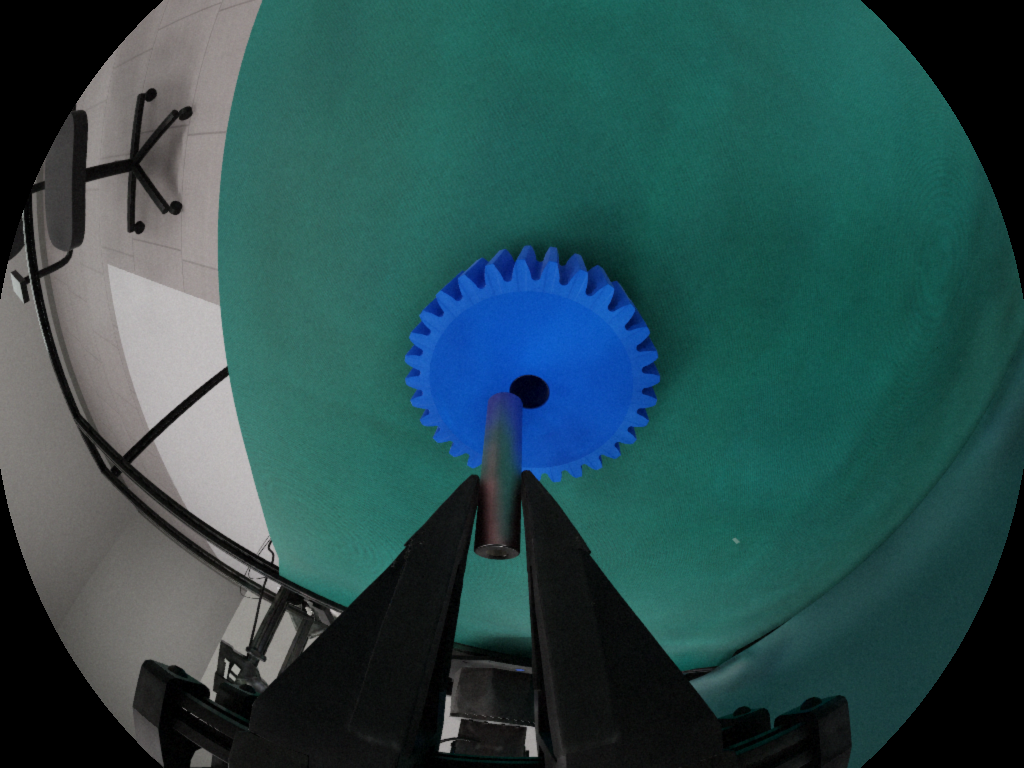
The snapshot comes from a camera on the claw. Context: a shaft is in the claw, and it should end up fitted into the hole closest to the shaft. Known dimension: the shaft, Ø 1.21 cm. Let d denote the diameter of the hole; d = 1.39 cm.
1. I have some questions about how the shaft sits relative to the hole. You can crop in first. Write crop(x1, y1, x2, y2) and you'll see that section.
crop(410, 300, 630, 520)
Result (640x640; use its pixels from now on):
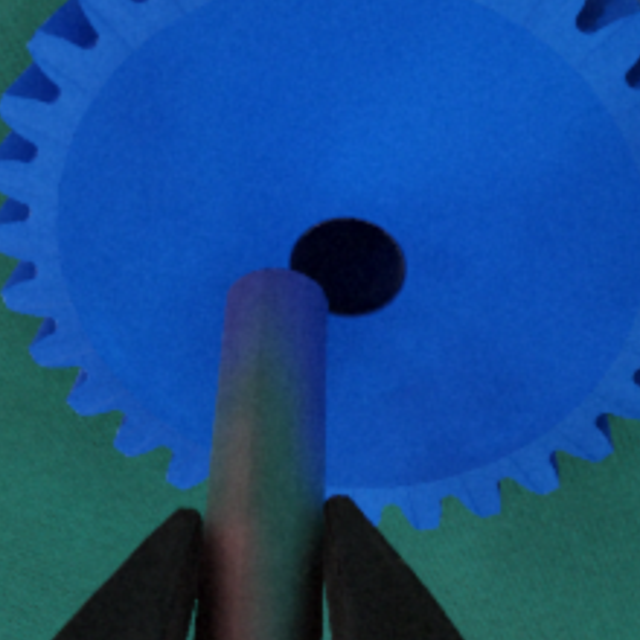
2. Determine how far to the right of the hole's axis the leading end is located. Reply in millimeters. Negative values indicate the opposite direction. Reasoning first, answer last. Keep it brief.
Leading end at (277, 301), hole at (347, 269)
Gap along the axis ≈ 9.7 mm
Pushed straight in, it lands at (286, 259)
Its miss has a component of 61.4 px to the left
Scale that way ≈ 7.88 px/mm
Offset = 61.4 / 7.88 = 7.8 mm
Answer: -7.8
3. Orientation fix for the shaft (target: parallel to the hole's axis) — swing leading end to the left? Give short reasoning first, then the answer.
Leading end at (277, 301)
30 mm back along its center line: (264, 519)
If it were straight, that would be at (236, 473)
The difference has a component of 35.0 px to the right
At about 10.15 px/mm, that's 35.0 / 10.15 = 3.4 mm
Its back end leans asin(3.4 / 30) = 7° that way, so its leading end points to the left
Answer: no
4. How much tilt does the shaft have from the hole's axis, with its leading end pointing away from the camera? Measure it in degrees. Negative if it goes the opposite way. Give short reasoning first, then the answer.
Leading end at (277, 301)
30 mm back along its center line: (264, 519)
If it were straight, that would be at (236, 473)
The difference has a component of 45.9 px further from the camera
At about 7.05 px/mm, that's 45.9 / 7.05 = 6.5 mm
Its back end leans asin(6.5 / 30) = 13° that way, so its leading end points nearer to the camera
Answer: -13
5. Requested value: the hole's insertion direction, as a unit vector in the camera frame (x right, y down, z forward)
[0.11, -0.51, 0.85]
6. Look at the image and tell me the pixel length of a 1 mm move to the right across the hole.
7.9
